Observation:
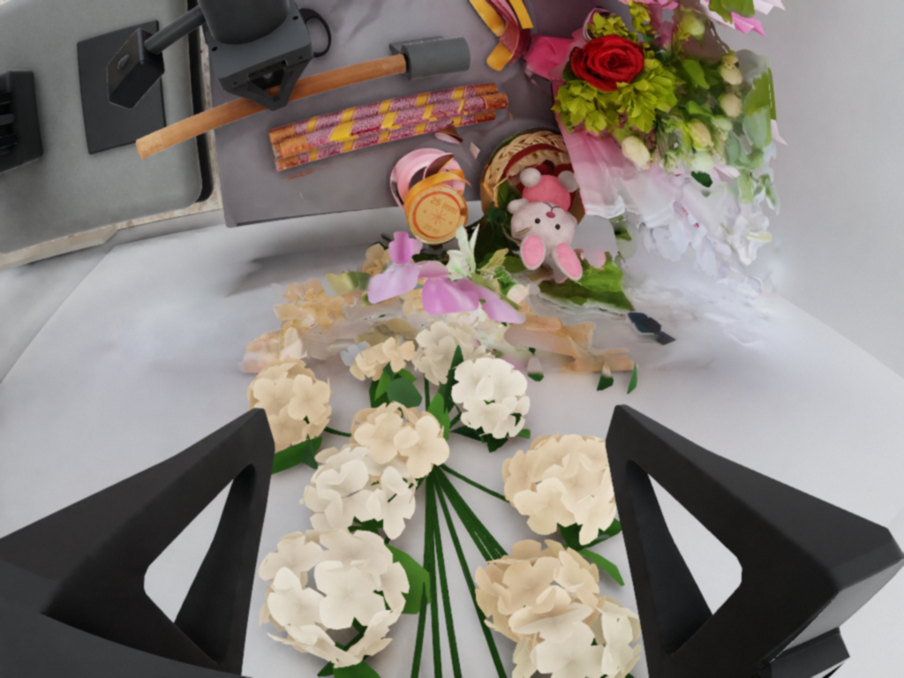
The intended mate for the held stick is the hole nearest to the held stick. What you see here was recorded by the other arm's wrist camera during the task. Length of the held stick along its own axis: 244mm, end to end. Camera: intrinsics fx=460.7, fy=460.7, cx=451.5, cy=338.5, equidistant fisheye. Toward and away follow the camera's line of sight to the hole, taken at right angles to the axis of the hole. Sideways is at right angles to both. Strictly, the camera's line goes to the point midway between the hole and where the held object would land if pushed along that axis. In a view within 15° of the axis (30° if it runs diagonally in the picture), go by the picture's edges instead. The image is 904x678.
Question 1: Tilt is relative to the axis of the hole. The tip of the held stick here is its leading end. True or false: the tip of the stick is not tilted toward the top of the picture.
False

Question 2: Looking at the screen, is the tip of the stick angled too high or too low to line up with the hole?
Too high

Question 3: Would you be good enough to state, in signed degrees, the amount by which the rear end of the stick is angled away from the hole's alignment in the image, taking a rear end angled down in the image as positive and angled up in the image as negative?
+2°

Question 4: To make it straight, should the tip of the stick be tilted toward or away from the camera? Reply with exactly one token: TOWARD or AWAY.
TOWARD

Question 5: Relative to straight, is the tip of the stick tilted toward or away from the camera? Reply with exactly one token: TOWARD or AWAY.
AWAY

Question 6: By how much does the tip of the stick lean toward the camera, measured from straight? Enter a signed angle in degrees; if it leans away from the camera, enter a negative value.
-7°
